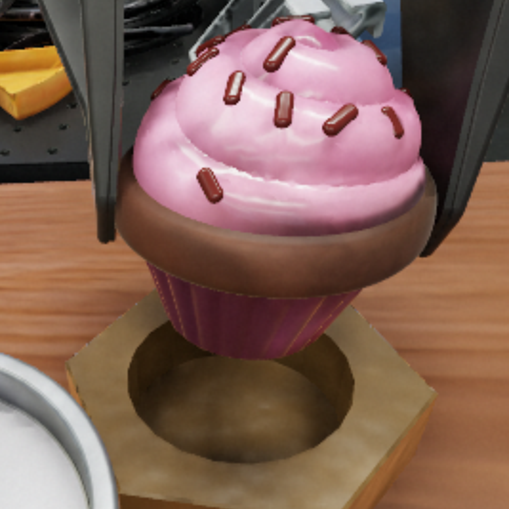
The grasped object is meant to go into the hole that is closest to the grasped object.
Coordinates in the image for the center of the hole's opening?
[236, 375]
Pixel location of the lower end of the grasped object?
[242, 313]
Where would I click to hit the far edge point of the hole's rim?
[241, 304]
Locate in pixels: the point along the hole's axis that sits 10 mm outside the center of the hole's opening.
[238, 341]
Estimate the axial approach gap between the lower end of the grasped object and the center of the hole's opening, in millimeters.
18 mm
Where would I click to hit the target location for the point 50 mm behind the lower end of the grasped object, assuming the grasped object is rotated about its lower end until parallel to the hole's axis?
[262, 43]
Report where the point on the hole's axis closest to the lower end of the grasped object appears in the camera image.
[240, 312]
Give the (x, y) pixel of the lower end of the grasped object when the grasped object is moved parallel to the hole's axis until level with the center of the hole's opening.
[238, 376]
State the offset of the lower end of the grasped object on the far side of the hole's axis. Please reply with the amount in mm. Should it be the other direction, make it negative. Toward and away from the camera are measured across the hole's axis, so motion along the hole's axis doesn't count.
0
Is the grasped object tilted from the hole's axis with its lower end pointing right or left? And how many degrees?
left, 5°
